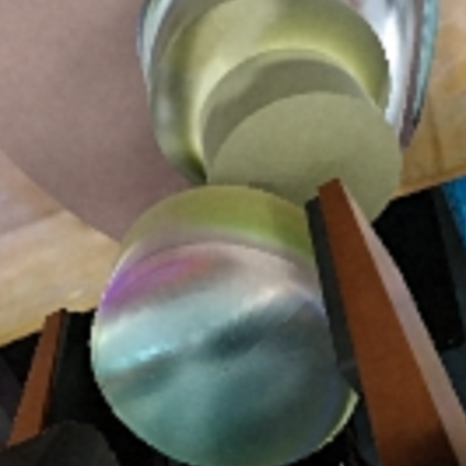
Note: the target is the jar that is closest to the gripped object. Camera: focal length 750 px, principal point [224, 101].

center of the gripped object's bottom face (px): [233, 295]
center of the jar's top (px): [307, 177]
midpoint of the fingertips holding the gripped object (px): [221, 298]
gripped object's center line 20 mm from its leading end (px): [224, 362]
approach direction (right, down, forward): [-0.15, -0.45, 0.88]
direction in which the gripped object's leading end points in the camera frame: [0.08, -0.33, 0.94]
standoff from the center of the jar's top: 8 mm
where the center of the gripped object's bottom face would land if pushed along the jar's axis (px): [226, 269]
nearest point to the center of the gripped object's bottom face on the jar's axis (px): [317, 201]
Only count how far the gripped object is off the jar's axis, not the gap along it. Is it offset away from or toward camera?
Away
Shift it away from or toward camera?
Toward
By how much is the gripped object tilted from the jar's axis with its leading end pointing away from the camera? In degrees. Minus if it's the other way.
+11.8
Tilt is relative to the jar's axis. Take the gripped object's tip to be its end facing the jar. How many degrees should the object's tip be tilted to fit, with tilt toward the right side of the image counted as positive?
-10.2°
